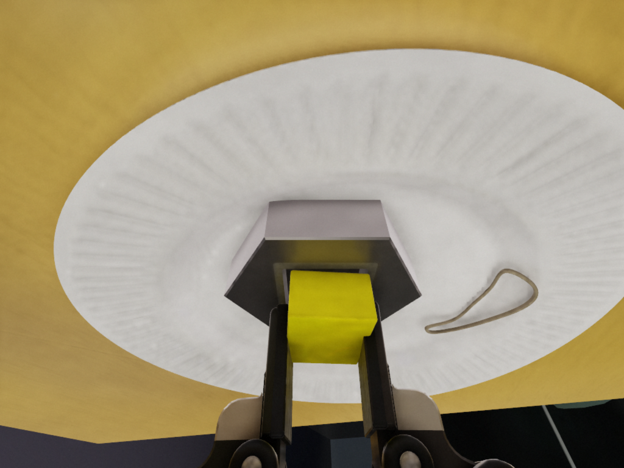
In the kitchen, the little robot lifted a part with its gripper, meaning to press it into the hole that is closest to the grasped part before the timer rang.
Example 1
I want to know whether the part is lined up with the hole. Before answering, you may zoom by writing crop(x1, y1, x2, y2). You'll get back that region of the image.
crop(200, 180, 400, 380)
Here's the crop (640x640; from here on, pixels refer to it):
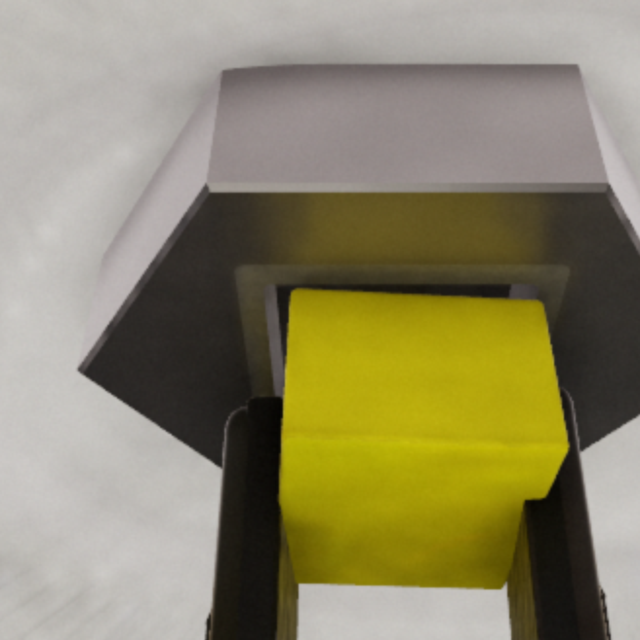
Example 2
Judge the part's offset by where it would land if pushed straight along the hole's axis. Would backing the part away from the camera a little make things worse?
No
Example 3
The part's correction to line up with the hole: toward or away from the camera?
Away
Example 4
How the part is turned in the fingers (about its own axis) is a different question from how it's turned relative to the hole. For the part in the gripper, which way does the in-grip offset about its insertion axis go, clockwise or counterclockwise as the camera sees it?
clockwise
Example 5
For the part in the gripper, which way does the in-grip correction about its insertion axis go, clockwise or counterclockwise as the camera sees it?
counterclockwise
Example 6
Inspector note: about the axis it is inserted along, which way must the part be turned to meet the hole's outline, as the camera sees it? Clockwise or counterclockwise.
counterclockwise
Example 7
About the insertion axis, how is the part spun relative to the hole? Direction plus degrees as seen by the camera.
CW 4°
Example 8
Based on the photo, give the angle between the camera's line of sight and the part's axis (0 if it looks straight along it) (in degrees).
57°
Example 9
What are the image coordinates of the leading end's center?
(400, 378)
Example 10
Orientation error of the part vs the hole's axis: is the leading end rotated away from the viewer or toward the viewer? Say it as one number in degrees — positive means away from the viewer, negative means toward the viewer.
2
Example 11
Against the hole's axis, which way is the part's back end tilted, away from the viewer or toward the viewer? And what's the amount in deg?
toward, 2°
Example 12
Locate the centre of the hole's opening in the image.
(395, 373)
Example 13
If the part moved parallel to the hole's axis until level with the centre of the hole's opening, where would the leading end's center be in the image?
(400, 363)
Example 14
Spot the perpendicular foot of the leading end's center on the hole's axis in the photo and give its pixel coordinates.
(396, 388)
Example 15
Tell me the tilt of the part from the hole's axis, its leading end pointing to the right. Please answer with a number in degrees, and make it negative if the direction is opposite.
0
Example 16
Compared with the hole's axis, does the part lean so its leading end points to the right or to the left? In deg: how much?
0°
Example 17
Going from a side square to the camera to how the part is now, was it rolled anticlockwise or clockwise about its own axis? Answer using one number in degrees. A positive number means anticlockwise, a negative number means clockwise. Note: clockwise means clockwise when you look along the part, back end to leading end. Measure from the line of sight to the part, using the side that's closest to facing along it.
-8
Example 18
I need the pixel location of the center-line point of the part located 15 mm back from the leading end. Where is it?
(405, 503)
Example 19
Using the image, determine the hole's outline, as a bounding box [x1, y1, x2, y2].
[262, 284, 540, 445]
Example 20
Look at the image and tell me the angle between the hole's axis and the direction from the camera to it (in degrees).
59°
